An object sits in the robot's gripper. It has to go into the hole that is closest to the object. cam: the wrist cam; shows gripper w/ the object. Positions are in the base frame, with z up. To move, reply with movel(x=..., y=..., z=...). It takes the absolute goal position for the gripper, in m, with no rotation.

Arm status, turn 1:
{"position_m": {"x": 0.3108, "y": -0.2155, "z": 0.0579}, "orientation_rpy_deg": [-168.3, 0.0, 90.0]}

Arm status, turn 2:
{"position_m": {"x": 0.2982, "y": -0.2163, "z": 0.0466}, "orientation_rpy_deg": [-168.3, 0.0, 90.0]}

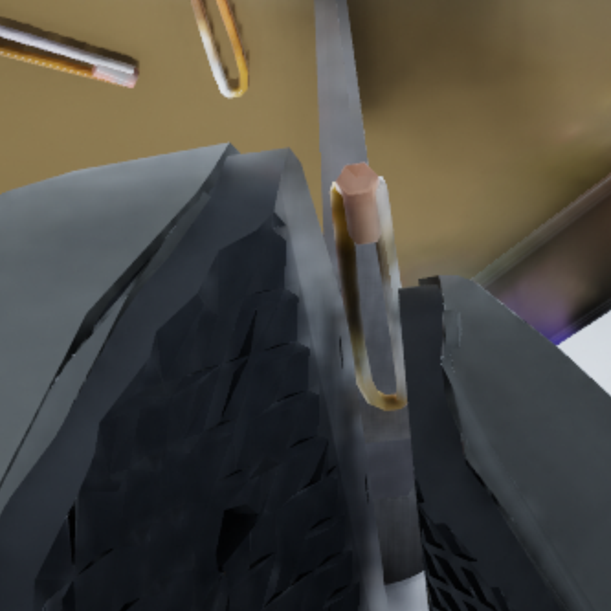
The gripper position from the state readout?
{"x": 0.2982, "y": -0.2163, "z": 0.0466}
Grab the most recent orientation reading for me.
[-168.3, 0.0, 90.0]
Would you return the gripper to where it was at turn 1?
movel(x=0.3108, y=-0.2155, z=0.0579)
